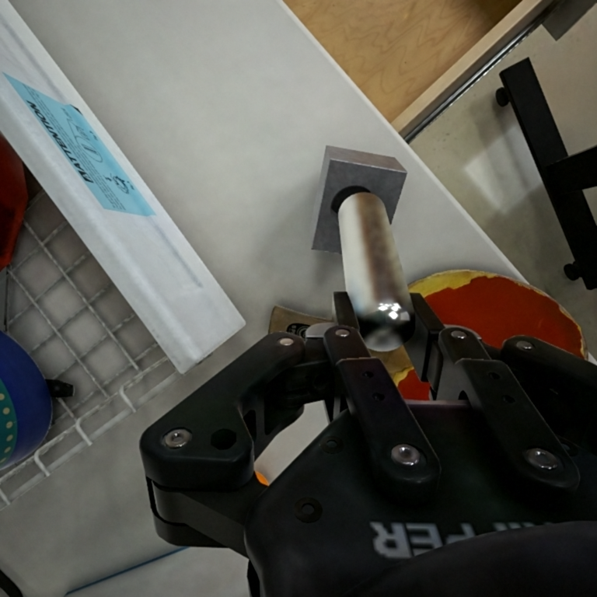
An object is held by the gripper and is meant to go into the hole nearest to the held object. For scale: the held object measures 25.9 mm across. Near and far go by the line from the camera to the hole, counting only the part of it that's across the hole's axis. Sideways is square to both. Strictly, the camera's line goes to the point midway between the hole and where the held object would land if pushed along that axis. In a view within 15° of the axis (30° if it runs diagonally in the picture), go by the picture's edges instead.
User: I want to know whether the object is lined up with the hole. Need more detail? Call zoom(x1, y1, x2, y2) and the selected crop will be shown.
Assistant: zoom(200, 130, 450, 380)
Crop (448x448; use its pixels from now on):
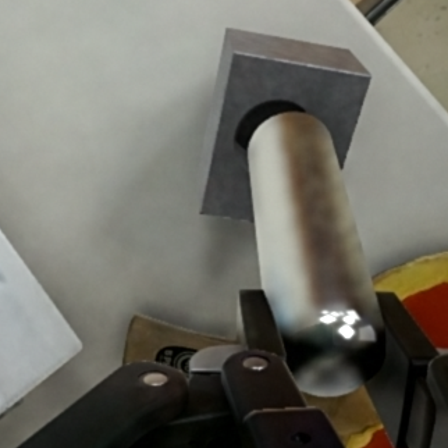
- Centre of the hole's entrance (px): (274, 140)
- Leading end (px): (289, 147)
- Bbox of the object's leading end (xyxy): [247, 109, 330, 182]
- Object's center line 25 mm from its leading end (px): (298, 193)
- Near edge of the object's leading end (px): (276, 112)
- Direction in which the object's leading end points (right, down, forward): [0.02, -0.68, 0.73]
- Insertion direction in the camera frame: [0.00, -0.54, 0.84]
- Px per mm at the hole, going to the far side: 2.8
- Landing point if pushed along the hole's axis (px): (280, 125)
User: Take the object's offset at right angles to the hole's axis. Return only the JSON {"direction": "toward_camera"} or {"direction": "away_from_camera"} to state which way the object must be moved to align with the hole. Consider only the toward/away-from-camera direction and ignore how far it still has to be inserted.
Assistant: {"direction": "away_from_camera"}
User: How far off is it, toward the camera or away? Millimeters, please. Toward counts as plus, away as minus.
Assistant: +4 mm
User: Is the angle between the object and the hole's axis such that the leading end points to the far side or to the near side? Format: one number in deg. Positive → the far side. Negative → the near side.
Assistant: -9
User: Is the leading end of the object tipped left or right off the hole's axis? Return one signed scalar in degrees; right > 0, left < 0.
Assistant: 5
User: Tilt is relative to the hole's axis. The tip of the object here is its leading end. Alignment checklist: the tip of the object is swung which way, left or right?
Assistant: right
